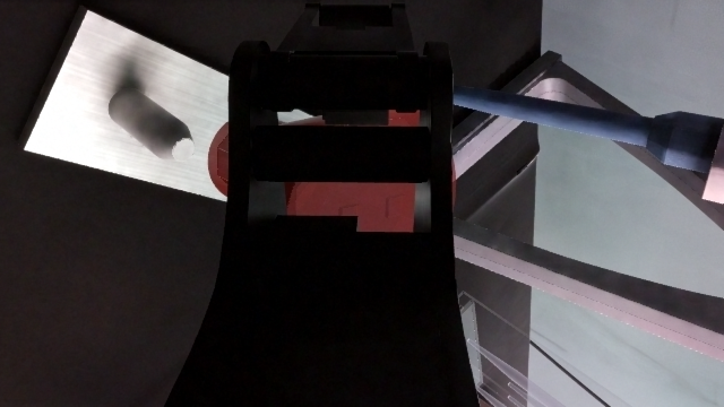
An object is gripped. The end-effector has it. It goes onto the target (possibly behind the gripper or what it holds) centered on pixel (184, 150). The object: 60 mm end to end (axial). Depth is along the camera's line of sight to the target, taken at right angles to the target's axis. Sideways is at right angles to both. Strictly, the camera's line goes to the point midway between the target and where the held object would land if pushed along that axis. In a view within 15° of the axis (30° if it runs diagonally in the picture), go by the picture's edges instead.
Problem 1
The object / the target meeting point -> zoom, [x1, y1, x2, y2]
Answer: [150, 90, 330, 270]
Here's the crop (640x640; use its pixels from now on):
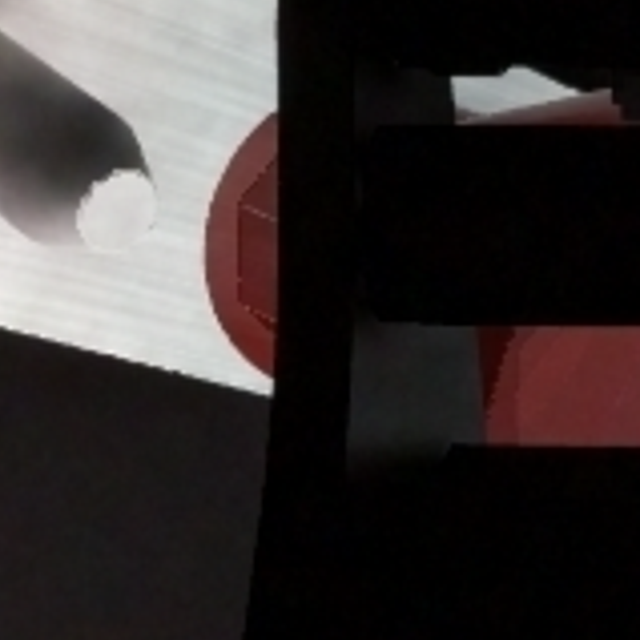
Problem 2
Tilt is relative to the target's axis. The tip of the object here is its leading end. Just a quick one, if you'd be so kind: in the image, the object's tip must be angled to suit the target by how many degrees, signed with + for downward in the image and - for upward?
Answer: -6°
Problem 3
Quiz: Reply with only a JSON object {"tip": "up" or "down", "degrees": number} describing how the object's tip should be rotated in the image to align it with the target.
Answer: {"tip": "up", "degrees": 6}
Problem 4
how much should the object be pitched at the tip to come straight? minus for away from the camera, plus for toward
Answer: +13°
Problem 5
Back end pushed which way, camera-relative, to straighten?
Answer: Away from the camera.
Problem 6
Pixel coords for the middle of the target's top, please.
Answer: (120, 212)
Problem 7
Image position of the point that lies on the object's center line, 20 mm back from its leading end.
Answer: (478, 294)
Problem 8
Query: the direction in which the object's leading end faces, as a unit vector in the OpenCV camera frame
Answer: [-0.63, -0.27, 0.73]
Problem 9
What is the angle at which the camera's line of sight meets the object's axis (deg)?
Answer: 33
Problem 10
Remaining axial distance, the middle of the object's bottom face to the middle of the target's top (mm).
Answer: 25 mm
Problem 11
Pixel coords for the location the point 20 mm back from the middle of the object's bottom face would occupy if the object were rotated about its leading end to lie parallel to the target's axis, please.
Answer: (496, 342)
